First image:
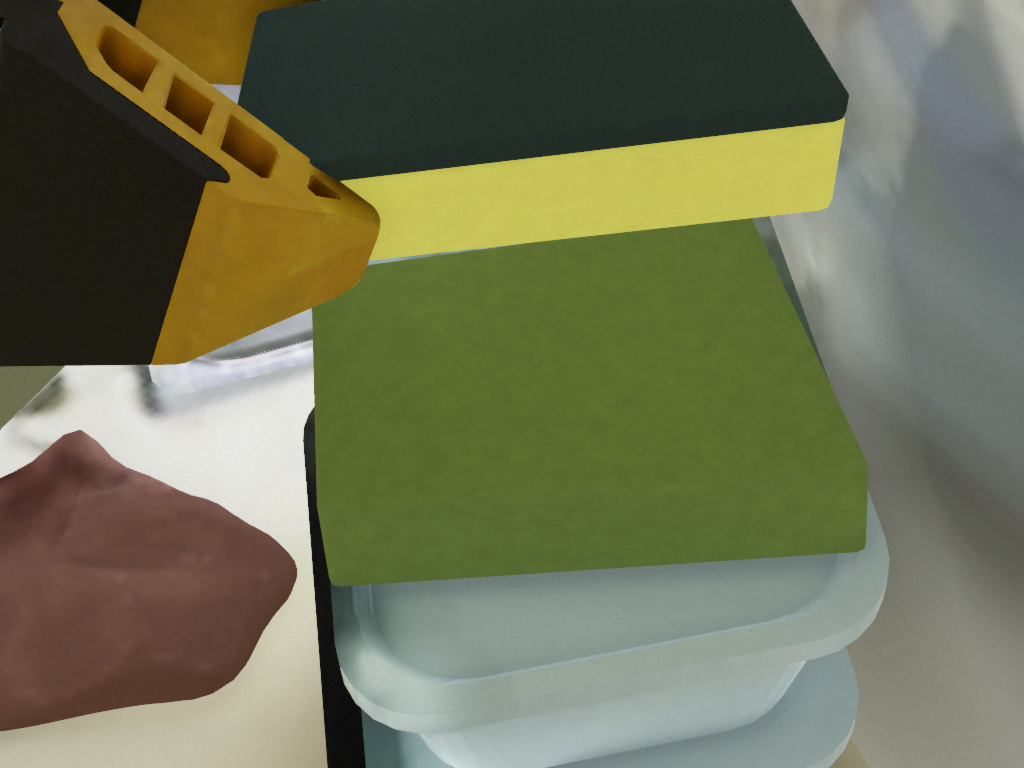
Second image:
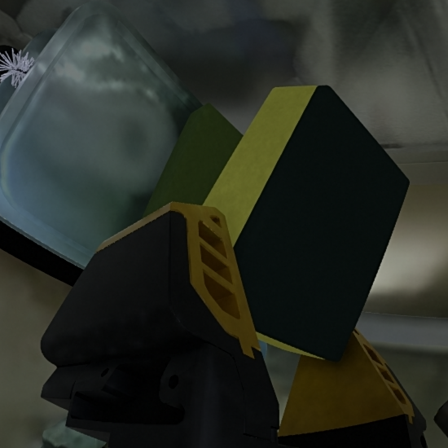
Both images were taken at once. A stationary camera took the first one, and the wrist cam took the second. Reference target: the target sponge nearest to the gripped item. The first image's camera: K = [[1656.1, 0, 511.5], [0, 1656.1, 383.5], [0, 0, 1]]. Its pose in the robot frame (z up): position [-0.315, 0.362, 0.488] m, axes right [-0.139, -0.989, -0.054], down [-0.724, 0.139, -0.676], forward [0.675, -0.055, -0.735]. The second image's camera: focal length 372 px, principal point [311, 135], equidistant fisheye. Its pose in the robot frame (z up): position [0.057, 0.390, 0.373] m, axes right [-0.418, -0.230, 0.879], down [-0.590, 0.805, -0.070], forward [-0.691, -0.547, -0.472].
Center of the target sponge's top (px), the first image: [564, 362]
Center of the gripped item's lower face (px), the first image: [524, 153]
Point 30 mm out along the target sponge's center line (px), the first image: [559, 257]
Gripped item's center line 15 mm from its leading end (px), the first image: [510, 81]
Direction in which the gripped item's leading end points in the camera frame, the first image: [0.17, 0.81, 0.57]
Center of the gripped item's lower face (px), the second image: [285, 223]
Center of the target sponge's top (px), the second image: [220, 217]
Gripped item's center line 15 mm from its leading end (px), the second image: [310, 224]
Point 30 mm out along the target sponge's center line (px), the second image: [265, 221]
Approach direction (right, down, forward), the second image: [-0.88, 0.07, 0.47]
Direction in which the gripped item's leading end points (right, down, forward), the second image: [-0.74, 0.13, 0.66]
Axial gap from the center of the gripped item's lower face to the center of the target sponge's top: 4.9 cm
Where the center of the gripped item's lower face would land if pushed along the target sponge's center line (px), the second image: [205, 216]
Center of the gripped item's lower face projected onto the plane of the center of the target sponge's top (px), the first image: [535, 332]

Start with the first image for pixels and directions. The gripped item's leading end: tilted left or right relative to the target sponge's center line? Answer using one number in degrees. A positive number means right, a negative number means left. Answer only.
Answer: 7

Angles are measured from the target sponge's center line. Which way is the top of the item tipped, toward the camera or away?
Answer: away

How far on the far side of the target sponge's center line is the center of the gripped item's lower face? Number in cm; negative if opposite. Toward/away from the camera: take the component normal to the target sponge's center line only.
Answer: 0.9

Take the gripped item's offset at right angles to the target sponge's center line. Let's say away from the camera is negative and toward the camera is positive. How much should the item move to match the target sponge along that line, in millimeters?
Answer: +9 mm
